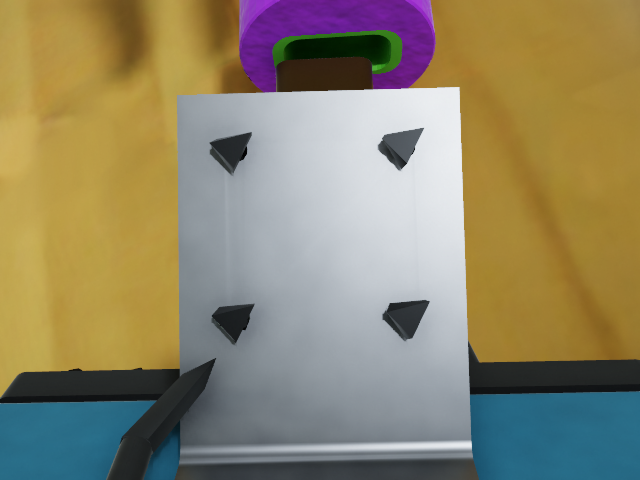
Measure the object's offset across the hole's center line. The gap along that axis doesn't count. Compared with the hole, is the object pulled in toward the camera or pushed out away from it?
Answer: Pushed out
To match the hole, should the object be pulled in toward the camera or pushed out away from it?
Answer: Pulled in
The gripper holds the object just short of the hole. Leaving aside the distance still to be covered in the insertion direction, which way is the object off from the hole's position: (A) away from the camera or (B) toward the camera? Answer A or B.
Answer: A
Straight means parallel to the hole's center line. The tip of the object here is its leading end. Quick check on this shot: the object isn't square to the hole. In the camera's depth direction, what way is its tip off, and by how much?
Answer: Toward the camera, 8°
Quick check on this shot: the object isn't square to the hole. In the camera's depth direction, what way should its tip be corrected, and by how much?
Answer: Away from the camera, 8°
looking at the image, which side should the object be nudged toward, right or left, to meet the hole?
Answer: right
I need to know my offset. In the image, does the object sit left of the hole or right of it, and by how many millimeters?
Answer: Left of it, 4 mm
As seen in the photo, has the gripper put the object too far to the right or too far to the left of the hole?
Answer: It has put it too far to the left.
